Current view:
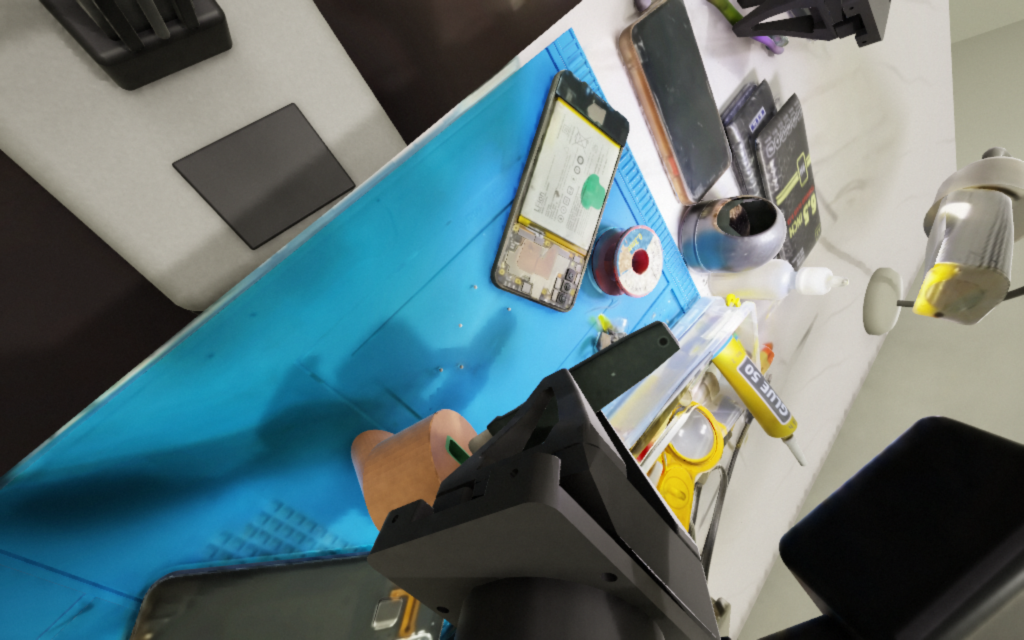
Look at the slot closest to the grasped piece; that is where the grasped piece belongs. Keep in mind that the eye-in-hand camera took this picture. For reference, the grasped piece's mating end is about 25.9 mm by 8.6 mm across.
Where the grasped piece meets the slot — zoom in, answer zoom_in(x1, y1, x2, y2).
zoom_in(400, 290, 670, 560)
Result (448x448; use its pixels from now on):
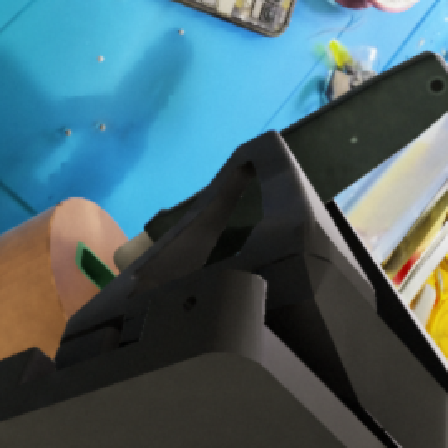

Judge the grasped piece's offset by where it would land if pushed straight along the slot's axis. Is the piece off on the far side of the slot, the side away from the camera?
Yes

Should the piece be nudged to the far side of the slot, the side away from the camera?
No

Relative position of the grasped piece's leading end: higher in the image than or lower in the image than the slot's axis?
Lower

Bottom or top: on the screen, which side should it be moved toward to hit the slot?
top

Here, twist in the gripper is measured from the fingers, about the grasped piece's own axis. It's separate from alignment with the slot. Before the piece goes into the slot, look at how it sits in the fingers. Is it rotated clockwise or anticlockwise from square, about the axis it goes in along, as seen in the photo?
It's rotated clockwise from square.

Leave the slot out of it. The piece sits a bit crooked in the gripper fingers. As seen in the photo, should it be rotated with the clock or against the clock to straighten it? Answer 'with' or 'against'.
against

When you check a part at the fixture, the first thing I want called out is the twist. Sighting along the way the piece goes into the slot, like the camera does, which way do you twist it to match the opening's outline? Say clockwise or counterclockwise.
counterclockwise

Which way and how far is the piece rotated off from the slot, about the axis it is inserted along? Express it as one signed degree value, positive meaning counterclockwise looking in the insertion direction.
-22°

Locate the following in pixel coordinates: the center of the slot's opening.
(107, 281)

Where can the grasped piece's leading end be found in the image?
(126, 281)

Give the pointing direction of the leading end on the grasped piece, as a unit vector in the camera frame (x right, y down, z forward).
[-0.80, 0.57, 0.19]

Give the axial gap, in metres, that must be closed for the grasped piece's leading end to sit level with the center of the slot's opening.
0.0037 m

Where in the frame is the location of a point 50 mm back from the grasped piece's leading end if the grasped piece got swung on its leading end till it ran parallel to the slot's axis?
(260, 215)

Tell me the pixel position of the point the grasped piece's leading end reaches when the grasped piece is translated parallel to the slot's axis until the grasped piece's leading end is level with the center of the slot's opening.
(117, 285)
